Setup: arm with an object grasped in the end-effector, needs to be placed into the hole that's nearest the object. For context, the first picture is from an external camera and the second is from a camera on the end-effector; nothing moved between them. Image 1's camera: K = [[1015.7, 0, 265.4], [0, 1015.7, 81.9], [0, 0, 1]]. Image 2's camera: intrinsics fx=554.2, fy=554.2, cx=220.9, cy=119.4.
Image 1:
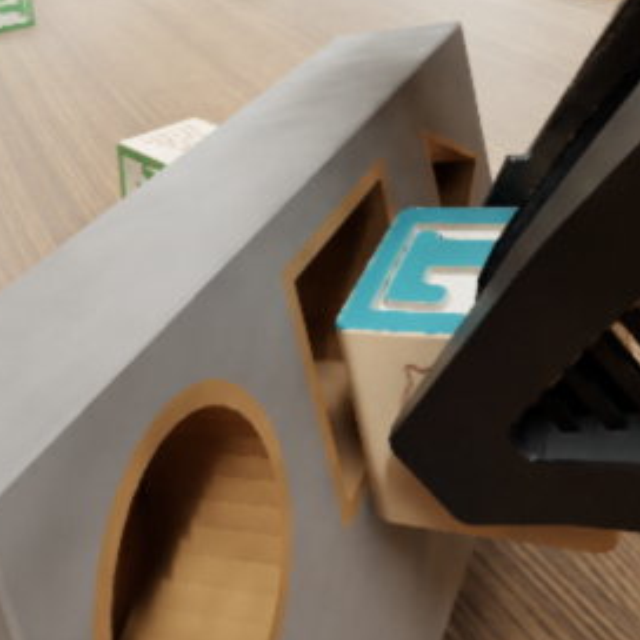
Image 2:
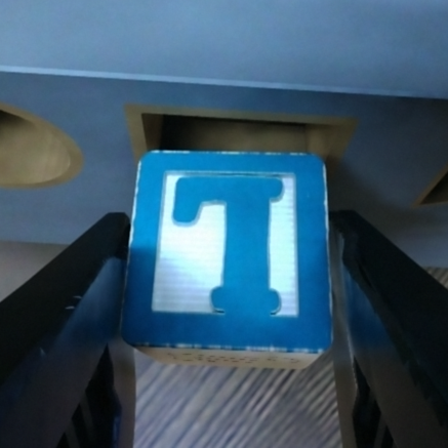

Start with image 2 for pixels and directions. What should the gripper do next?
Tilt the object's tail end 3.3 degrees toward the viewer, pivoting on its leading end. Roll it 4.6 degrees clockwise, as seen from its tail end. Shift the object 4.1 mm toward the viewer. Then push it straight in.
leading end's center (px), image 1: [387, 355]
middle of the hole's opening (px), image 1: [365, 328]
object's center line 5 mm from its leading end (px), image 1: [422, 357]
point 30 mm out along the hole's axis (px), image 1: [589, 331]
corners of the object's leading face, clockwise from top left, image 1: [399, 206], [432, 376], [373, 520], [329, 327]
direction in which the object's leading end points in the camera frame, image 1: [-0.89, 0.05, 0.44]
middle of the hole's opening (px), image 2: [235, 163]
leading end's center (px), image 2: [233, 184]
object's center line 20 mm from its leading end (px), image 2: [230, 293]
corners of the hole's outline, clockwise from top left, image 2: [140, 112], [340, 125], [307, 202], [154, 192]
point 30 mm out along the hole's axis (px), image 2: [227, 336]
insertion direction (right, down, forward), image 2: [0.05, -0.85, 0.52]
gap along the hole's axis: 2.2 mm
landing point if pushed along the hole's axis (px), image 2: [234, 173]
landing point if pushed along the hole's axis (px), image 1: [372, 354]
